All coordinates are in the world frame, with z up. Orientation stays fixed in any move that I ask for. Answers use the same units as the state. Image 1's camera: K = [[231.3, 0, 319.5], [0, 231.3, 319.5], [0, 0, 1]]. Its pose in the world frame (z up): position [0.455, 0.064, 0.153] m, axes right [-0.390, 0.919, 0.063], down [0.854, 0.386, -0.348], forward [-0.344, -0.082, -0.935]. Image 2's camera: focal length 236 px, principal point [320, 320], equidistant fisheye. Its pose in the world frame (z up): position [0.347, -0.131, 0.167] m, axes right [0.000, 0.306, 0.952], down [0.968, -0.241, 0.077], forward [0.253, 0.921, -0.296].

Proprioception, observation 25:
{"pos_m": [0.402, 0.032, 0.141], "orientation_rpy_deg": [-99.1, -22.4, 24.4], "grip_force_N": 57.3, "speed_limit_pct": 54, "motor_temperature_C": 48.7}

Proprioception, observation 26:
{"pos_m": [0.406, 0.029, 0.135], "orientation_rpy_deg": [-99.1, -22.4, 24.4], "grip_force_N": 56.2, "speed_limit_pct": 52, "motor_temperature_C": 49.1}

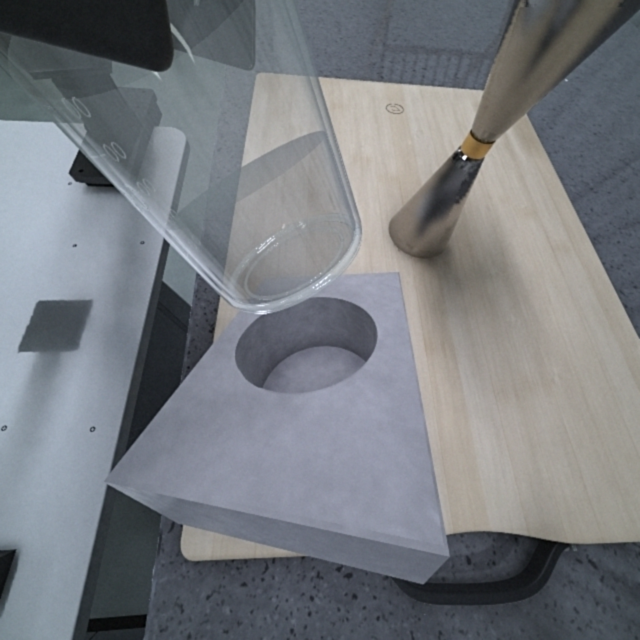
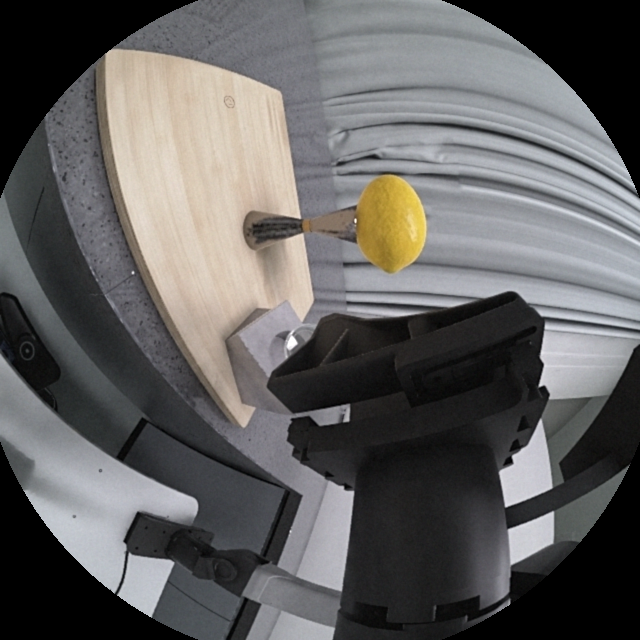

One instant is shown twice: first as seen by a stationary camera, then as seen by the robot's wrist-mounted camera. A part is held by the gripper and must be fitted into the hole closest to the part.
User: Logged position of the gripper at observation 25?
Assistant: [0.402, 0.032, 0.141]

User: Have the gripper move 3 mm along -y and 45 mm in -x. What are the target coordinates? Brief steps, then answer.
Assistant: Now at [0.406, 0.029, 0.135]
Move by [-0.045, -0.003, 0.000]
x: 0.406 - 0.045 = 0.361
y: 0.029 - 0.003 = 0.026
z: 0.135 + 0.000 = 0.135
Answer: [0.361, 0.026, 0.135]
